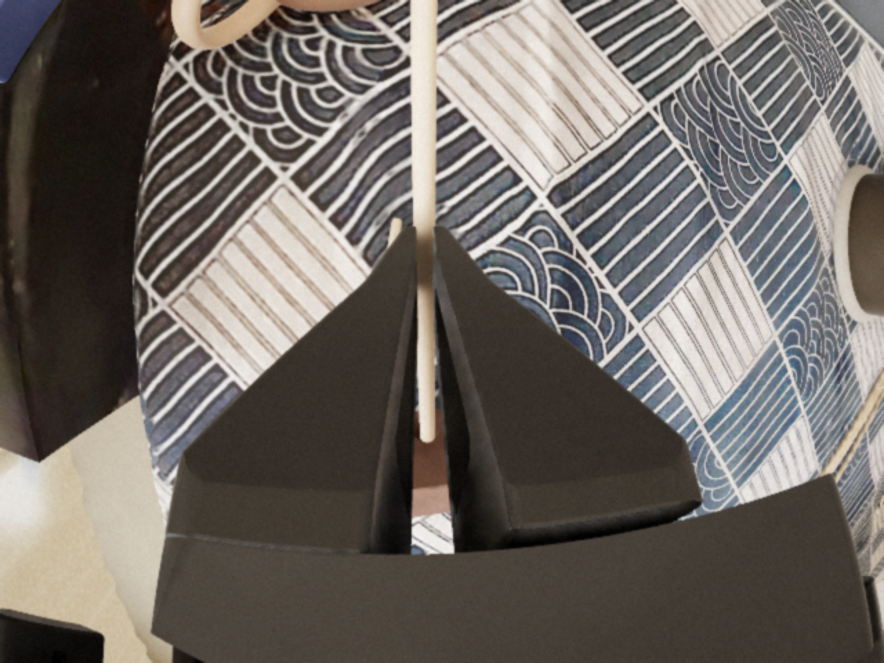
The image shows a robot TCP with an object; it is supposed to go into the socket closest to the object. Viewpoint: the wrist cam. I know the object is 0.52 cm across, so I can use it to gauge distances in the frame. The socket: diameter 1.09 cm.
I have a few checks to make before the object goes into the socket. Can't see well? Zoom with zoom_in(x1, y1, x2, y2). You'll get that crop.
zoom_in(340, 390, 480, 530)
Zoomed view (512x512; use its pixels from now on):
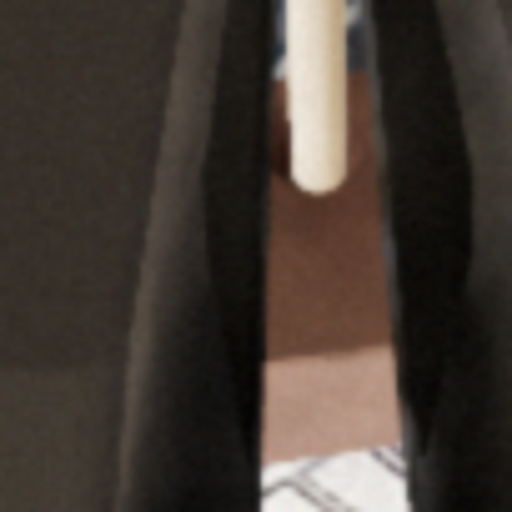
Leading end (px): [319, 174]
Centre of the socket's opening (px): [307, 144]
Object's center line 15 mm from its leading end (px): [317, 75]
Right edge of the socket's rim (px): [359, 156]
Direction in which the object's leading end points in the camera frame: [-0.01, 0.78, 0.62]
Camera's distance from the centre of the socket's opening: 15.8 cm
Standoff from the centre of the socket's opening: 4.6 mm
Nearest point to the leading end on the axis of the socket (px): [314, 117]
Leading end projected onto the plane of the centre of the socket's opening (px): [312, 201]
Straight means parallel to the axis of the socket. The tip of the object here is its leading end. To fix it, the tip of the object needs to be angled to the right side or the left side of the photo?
It needs to be angled to the left side.
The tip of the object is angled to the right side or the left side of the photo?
It is angled to the right side.
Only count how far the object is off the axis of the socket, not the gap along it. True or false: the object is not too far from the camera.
True
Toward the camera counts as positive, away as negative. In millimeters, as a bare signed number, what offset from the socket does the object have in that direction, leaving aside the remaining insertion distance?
6.9
